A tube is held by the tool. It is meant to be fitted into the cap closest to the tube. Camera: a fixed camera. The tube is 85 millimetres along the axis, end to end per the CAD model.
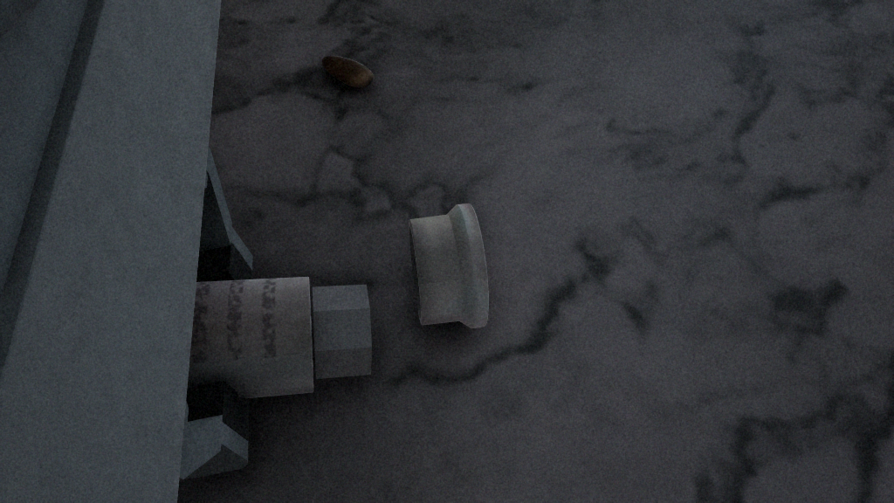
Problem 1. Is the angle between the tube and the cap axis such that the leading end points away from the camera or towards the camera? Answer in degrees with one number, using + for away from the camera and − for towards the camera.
7
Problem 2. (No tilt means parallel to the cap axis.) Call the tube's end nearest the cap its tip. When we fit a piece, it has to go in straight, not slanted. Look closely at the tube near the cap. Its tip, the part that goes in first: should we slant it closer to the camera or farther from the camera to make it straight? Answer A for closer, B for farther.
A
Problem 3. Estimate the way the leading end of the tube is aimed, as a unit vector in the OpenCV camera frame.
[0.97, -0.04, 0.22]
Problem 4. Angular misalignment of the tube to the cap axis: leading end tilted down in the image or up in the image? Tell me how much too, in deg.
4° down
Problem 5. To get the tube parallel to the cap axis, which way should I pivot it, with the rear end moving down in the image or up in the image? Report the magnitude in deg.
4° down
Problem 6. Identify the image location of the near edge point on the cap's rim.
[417, 269]
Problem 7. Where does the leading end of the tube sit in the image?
[367, 329]
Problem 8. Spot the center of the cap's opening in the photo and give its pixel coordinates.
[414, 272]
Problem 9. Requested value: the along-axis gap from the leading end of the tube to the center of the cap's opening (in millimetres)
14.1
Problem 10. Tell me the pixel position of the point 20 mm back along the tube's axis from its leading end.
[286, 335]
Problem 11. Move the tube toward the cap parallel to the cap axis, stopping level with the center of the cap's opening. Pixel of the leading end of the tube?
[422, 322]
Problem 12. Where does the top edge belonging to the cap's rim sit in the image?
[409, 226]
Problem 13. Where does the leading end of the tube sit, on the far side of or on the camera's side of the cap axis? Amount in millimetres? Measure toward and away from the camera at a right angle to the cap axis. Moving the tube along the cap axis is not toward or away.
Unclear from this view: probably between 12.0 mm to the camera's side and 6.0 mm to the far side. I'd look again from closer, or from another side.
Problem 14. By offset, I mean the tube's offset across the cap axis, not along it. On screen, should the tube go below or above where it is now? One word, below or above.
above
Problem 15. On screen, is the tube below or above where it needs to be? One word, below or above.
below
